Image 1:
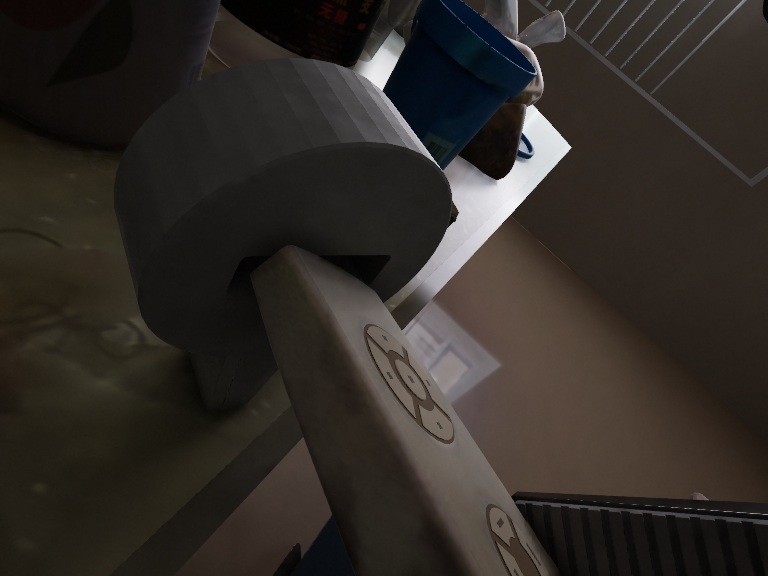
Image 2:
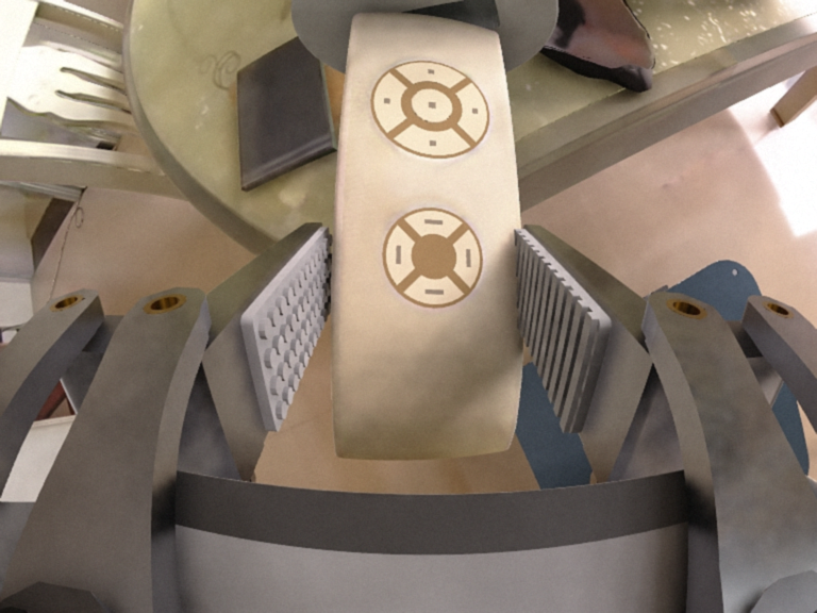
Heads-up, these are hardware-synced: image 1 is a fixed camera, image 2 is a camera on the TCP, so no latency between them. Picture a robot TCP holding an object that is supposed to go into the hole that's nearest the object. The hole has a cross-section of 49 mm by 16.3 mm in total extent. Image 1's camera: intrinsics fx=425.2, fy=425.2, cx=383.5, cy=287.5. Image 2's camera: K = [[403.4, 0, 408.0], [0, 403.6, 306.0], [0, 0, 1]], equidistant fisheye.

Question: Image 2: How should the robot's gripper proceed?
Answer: Swing the object's rear end 2° away from the viewer, pivoting on its leading end. Twist it 28° anticlockwise, as seen from its rear end. Then guide it straight in.
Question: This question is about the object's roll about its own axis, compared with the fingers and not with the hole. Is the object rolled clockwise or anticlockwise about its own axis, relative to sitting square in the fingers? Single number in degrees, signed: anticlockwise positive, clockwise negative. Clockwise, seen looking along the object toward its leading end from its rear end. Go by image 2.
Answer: -10
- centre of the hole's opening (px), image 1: (316, 274)
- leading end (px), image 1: (319, 279)
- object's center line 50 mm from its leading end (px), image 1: (405, 444)
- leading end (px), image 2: (425, 27)
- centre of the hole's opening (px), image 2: (425, 23)
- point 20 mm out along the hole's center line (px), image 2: (426, 68)
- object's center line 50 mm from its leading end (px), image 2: (425, 155)
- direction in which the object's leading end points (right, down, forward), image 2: [0.01, -1.00, 0.06]
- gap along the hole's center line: 2.1 mm
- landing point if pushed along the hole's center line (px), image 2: (425, 23)
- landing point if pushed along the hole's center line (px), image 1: (316, 273)
